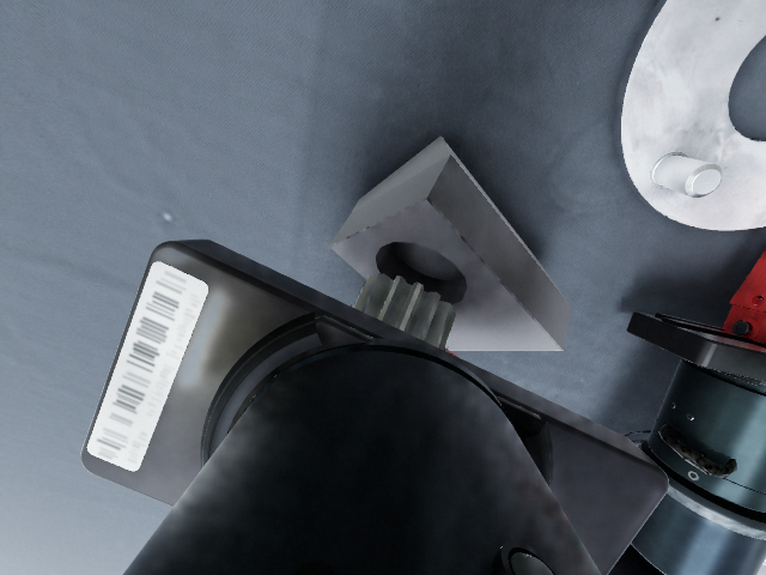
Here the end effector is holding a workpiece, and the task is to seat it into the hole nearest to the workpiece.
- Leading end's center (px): (409, 299)
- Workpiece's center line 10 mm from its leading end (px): (401, 319)
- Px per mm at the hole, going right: 2.3
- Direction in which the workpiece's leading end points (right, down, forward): [0.38, -0.85, 0.35]
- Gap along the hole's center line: 9.7 mm
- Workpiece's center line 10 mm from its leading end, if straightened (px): (400, 317)
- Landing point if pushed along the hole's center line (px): (417, 281)
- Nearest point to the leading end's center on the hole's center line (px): (411, 293)

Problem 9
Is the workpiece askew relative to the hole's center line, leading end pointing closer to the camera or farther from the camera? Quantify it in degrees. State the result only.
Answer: Closer, 7°

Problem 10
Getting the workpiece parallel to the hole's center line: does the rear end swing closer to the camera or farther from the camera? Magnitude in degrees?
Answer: Closer, 7°

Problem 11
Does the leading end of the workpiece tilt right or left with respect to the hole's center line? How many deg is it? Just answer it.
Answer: Left, 3°

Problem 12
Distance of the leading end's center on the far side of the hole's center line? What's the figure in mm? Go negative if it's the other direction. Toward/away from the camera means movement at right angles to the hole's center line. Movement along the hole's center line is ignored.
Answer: +5.0

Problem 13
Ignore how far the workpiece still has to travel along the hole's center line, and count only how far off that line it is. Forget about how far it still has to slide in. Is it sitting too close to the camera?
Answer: No
